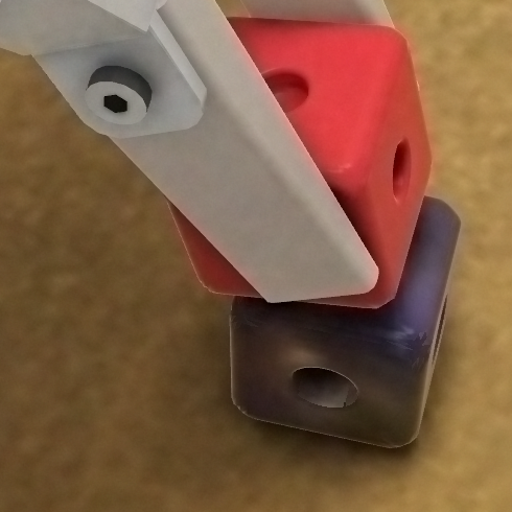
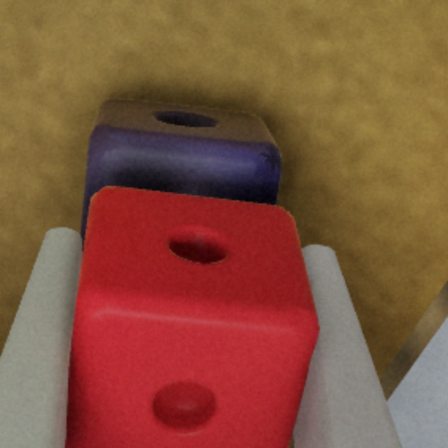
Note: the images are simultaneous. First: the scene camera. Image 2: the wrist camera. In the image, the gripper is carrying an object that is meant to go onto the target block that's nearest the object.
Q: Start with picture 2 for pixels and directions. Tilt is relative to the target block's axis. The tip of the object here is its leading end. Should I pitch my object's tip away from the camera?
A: Yes.
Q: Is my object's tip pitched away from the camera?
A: No.
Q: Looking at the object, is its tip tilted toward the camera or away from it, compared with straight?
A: toward
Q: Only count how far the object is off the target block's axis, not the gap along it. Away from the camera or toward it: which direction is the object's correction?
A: Toward the camera.
